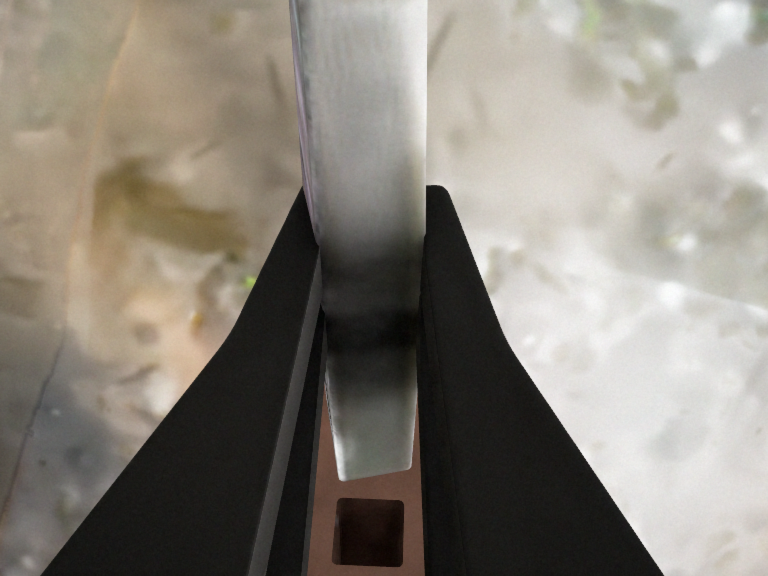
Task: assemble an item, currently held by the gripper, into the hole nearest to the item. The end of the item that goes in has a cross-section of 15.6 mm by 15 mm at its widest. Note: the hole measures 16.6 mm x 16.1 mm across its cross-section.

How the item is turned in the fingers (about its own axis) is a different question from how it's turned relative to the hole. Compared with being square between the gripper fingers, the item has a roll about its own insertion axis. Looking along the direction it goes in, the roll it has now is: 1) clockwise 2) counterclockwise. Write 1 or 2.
2
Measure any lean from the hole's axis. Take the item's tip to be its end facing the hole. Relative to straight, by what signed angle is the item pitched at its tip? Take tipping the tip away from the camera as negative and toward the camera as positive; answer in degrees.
-9°
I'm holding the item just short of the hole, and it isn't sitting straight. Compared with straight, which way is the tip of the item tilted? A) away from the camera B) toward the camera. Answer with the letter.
A
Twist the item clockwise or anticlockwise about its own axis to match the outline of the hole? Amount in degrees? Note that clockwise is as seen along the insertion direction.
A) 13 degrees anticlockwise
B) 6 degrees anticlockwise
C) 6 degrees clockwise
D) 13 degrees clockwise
D
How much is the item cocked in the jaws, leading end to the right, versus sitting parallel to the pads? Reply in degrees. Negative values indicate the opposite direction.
1
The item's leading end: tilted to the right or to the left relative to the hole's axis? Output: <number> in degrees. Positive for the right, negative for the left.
1
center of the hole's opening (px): (368, 531)
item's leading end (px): (369, 442)
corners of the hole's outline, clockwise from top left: (336, 497), (404, 500), (402, 567), (331, 564)
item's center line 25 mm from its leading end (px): (367, 388)
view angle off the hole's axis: 26 degrees
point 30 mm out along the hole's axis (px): (368, 465)
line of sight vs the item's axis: 23 degrees
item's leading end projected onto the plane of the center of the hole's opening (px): (369, 519)
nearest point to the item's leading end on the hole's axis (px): (368, 455)
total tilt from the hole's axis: 9 degrees
